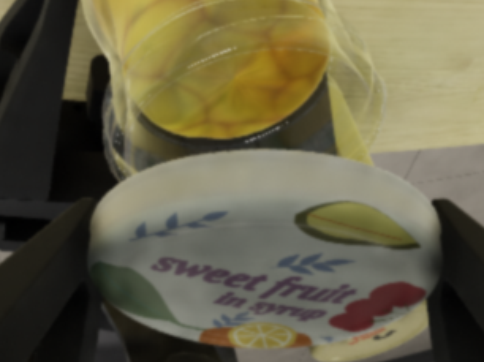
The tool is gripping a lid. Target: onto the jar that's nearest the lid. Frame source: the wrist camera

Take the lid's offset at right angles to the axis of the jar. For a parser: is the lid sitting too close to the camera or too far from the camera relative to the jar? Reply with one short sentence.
It is too far from the camera.
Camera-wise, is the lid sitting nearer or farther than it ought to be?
farther
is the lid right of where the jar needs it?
no
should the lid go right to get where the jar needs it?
yes
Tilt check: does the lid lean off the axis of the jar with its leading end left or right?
Right
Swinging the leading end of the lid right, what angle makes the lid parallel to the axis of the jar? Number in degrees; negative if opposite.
-14
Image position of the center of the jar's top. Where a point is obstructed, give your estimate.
[254, 149]
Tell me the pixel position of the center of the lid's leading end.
[265, 249]
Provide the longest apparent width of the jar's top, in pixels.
284 px
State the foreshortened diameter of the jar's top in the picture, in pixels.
170 px
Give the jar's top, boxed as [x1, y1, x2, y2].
[111, 45, 388, 225]
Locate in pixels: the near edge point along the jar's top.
[228, 51]
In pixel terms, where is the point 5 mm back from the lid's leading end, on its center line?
[265, 274]
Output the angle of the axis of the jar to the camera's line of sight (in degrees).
54 degrees
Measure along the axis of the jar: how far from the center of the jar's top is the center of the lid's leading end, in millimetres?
20.7 mm
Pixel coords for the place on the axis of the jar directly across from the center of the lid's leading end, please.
[282, 241]
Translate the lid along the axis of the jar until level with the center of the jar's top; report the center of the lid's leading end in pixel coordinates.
[239, 157]
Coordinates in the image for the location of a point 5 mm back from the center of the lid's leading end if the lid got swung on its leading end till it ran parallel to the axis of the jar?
[272, 274]
